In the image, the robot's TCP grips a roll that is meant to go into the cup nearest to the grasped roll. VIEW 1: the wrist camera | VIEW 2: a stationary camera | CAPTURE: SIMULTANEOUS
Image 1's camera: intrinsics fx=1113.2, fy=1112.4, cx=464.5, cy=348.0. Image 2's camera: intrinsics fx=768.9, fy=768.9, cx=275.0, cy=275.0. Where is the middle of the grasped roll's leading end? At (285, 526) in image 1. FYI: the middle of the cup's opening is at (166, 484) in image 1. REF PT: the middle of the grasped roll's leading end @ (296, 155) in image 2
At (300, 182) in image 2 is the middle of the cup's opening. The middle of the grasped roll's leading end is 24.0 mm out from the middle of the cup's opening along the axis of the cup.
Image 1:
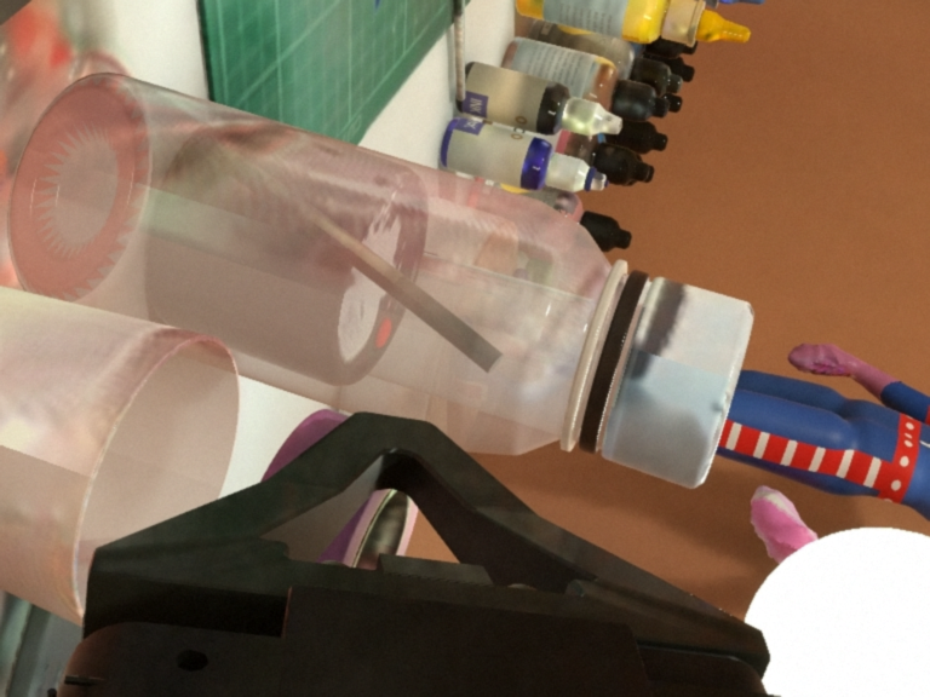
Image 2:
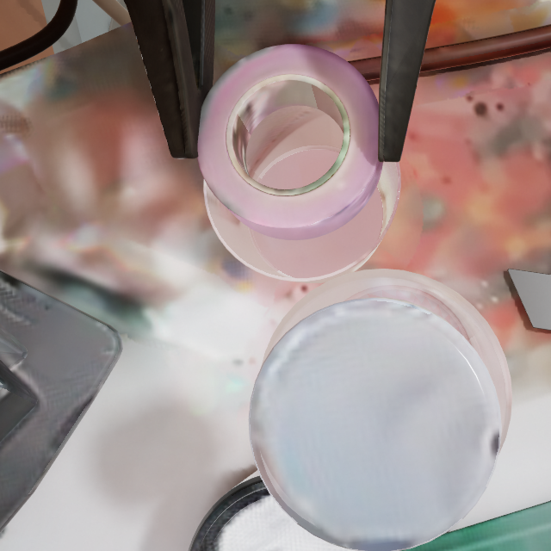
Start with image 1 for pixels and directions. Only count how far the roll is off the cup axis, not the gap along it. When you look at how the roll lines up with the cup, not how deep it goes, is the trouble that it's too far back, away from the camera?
No
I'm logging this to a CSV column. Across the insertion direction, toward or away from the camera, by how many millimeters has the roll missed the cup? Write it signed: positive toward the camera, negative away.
2
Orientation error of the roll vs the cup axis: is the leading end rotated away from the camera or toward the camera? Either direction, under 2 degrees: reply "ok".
ok
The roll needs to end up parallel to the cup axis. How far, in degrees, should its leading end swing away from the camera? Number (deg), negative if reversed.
-1
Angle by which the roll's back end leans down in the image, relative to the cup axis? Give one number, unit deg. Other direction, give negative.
+2
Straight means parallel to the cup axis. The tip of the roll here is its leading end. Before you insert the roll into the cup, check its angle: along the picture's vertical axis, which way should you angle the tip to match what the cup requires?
Down
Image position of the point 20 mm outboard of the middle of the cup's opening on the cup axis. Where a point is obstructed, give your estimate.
(268, 519)
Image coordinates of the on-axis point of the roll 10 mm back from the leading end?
(338, 546)
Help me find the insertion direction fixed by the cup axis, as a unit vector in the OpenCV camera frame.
[-0.94, -0.29, 0.19]
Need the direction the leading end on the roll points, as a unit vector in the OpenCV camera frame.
[-0.93, -0.31, 0.21]
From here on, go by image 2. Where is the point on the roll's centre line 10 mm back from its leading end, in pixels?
(291, 143)
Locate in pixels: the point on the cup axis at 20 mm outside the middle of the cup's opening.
(292, 166)
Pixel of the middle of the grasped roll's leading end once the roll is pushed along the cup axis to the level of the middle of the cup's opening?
(305, 175)
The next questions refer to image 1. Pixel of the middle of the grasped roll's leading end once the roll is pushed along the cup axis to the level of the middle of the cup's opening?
(160, 482)
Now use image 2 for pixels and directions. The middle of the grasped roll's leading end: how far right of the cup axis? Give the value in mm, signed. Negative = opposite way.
+1
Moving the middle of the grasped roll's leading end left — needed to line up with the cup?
Yes
